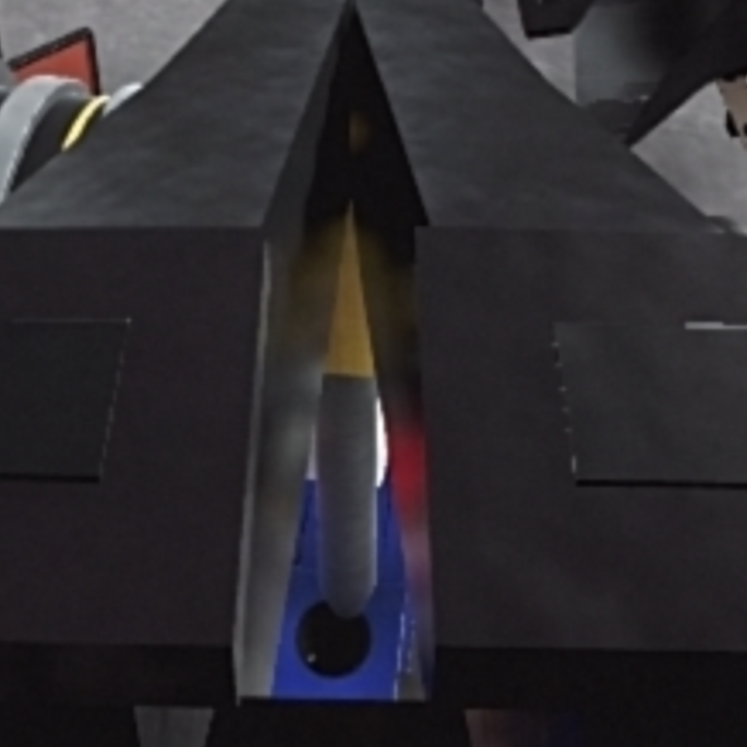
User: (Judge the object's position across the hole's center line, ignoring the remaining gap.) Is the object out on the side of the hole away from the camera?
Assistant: Yes
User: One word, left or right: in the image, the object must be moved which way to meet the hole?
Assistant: left
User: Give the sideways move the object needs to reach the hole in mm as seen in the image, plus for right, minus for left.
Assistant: -2 mm
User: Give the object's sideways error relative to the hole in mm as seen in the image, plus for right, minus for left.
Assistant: +2 mm
